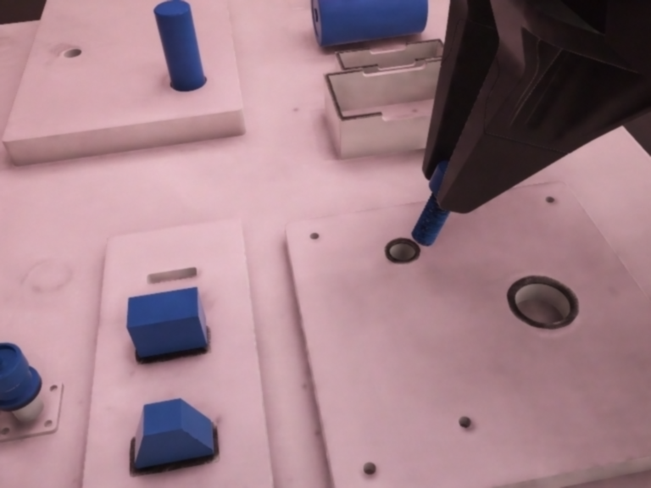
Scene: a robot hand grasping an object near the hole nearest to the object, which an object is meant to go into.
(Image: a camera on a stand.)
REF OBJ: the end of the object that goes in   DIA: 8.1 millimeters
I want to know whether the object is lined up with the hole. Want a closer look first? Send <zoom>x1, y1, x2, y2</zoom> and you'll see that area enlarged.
<zoom>370, 200, 470, 300</zoom>
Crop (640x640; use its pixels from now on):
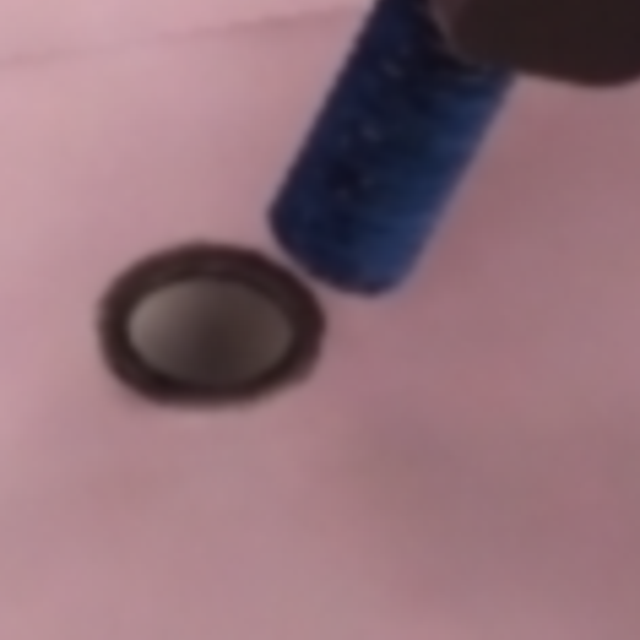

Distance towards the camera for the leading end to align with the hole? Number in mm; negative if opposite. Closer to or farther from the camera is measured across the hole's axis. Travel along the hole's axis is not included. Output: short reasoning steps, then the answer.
Leading end at (335, 247), hole at (209, 326)
Gap along the axis ≈ 8.6 mm
Pushed straight in, it lands at (325, 361)
Its miss has a component of 26.2 px nearer to the camera
Scale that way ≈ 13.07 px/mm
Offset = 26.2 / 13.07 = 2.0 mm
=> -2.0

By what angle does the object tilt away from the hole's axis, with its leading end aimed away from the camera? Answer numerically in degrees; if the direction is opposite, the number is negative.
-9

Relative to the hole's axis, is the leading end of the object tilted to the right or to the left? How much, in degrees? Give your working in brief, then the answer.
Leading end at (335, 247)
10 mm back along its center line: (412, 102)
If it were straight, that would be at (347, 108)
The difference has a component of 64.3 px to the right
At about 19.74 px/mm, that's 64.3 / 19.74 = 3.3 mm
Its top leans asin(3.3 / 10) = 19° that way, so its leading end points to the left
=> 19 deg left

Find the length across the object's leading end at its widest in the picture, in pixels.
156

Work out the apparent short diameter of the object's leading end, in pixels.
83

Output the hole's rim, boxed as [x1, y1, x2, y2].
[128, 269, 291, 385]

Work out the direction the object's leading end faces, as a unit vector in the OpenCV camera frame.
[-0.30, 0.74, 0.60]

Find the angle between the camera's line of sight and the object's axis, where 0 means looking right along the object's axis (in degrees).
57
